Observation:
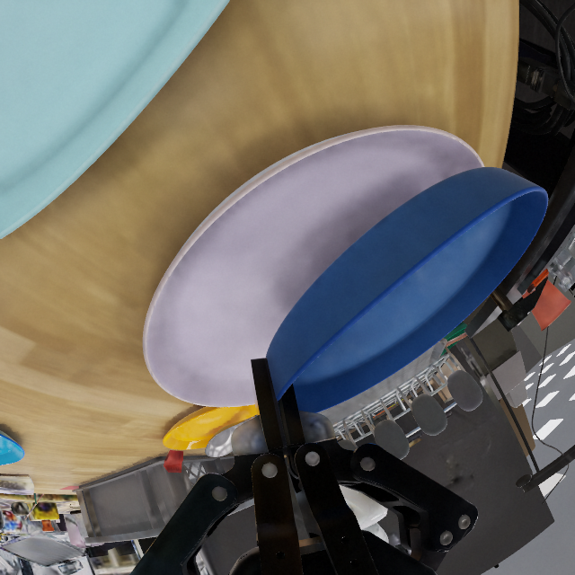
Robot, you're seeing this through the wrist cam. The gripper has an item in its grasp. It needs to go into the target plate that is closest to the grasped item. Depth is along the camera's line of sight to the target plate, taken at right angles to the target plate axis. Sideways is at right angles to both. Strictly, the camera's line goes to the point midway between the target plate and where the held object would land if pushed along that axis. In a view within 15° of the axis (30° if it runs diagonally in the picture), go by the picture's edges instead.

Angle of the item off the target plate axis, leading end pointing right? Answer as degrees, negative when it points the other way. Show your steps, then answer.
Leading end at (405, 297)
20 mm back along its center line: (426, 324)
If it were straight, that would be at (425, 324)
The difference has a component of 0.5 px right
At about 1.82 px/mm, that's 0.5 / 1.82 = 0.3 mm
Its back end leans asin(0.3 / 20) = 1° that way, so its leading end points left
Answer: -1

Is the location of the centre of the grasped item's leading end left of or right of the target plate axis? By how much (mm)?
Right, 34.1 mm

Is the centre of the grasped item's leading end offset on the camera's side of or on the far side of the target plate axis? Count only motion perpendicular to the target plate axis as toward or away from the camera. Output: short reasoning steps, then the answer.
Leading end at (405, 297), target plate at (348, 315)
Gap along the axis ≈ 17.2 mm
Pushed straight in, it lands at (388, 275)
Its miss has a component of 9.0 px towards the camera
Scale that way ≈ 0.65 px/mm
Offset = 9.0 / 0.65 = 13.8 mm
Answer: Camera's side

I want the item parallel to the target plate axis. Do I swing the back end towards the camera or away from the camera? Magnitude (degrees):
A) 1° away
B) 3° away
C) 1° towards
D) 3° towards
D

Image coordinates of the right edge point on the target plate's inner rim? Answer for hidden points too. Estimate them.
(487, 207)

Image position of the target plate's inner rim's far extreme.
(382, 346)

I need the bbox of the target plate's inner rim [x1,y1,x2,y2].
[147, 131, 487, 404]

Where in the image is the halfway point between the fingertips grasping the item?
(266, 367)

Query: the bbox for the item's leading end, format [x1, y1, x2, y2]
[265, 166, 509, 381]
